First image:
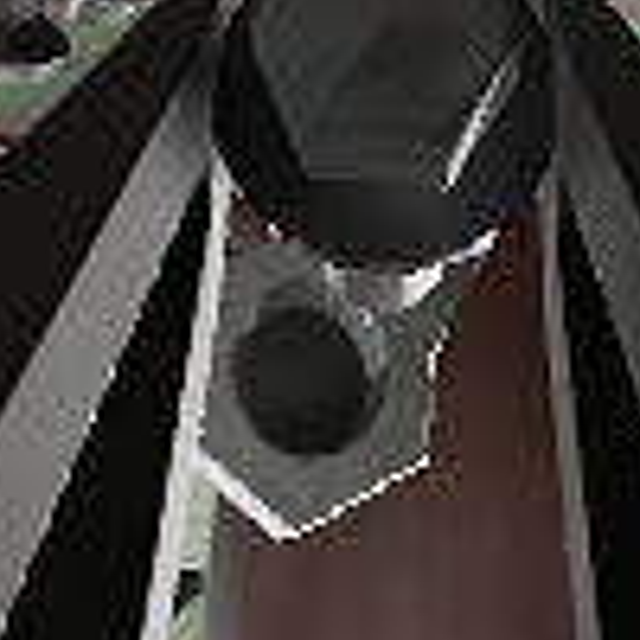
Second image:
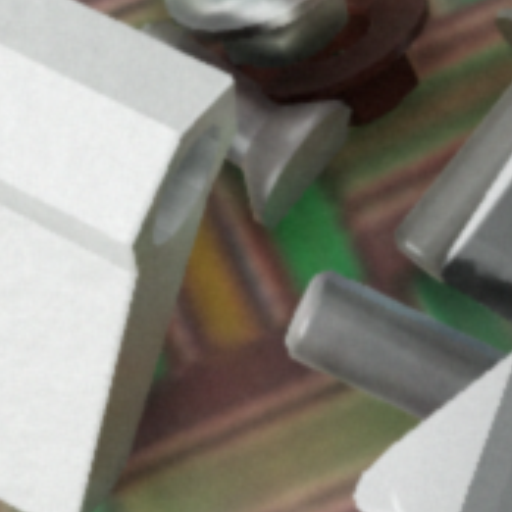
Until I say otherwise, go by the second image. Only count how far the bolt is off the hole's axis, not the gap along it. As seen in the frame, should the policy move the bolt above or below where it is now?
Above
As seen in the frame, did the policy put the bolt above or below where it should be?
Below
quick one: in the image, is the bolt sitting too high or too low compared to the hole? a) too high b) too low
b
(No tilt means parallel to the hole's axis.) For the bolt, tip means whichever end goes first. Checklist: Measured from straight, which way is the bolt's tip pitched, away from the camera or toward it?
The tip is pitched 15° toward the camera.
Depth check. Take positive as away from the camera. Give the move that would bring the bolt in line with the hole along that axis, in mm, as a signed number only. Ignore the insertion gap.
-5.2
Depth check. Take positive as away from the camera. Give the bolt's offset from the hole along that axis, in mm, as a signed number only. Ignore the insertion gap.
+5.2
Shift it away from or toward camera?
Toward
